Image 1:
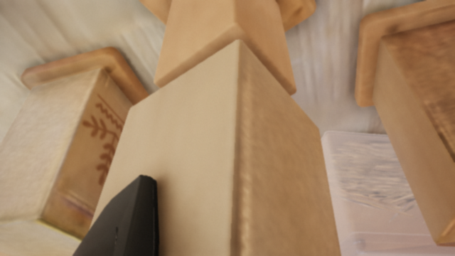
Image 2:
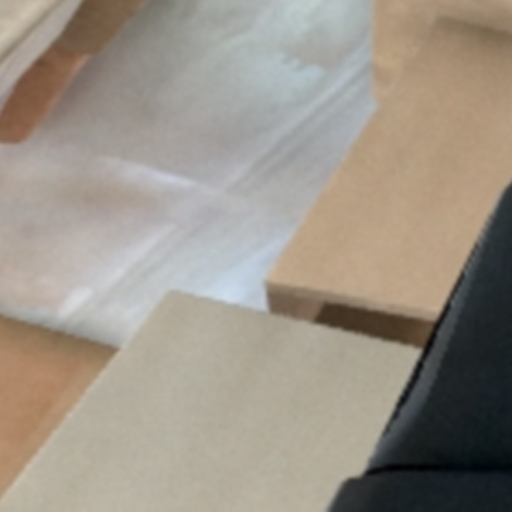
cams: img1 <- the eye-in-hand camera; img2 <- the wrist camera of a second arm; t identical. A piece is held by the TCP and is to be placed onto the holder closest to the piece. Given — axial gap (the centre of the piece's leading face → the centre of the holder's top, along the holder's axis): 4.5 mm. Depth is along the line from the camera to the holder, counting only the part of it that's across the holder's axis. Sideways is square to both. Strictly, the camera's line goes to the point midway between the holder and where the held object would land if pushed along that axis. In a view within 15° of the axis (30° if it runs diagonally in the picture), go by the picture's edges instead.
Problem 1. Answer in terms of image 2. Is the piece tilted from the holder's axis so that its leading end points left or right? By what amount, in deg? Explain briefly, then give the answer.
Leading end at (318, 370)
10 mm back along its center line: (276, 435)
If it were straight, that would be at (280, 436)
The difference has a component of 4.2 px left
At about 7.05 px/mm, that's 4.2 / 7.05 = 0.6 mm
Its rear end leans asin(0.6 / 10) = 3° that way, so its leading end points right
Answer: right, 3°
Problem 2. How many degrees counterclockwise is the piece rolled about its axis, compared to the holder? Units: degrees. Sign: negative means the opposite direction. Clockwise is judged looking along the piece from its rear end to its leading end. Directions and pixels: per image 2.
-1
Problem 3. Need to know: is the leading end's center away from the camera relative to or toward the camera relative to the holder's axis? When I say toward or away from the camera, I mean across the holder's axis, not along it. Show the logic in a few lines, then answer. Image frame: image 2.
Image 2: leading end at (318, 370), holder at (370, 334)
Image 1: leading end at (226, 119), holder at (226, 88)
Let g be the gap along the axis, d the offset away from image 2's camera, and s the offset to the right in image 2
s ≈ -4.4 mm
In image 2 it looks 6.5 mm out along the axis: 0.96 g + 0.3 d = 6.5
In image 1 it looks -0.1 mm across the axis (right is positive): 0.49 d + 0.87 s = -0.1
Solving: g = 4.4 mm, d = 7.6 mm
Answer: away
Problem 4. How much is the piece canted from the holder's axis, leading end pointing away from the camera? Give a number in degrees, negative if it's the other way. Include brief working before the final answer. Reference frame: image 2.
If it were straight, the piece would be seen about 74° from end-on
It's seen about 74° from end-on
Its rear end leans 74 - 74 = 0°
Answer: 0
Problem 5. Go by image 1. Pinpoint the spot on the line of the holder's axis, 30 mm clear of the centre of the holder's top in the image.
(226, 175)
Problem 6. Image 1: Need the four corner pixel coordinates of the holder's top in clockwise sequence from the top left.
(150, 83), (236, 20), (299, 93), (219, 134)
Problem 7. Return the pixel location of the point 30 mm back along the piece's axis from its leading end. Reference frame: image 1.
(220, 211)
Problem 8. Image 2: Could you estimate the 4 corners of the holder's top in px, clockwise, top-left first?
(259, 279), (476, 318), (466, 381), (270, 349)
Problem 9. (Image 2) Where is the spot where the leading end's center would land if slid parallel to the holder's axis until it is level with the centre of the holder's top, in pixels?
(335, 342)
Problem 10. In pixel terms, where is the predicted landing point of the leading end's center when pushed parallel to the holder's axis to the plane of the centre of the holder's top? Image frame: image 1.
(226, 108)
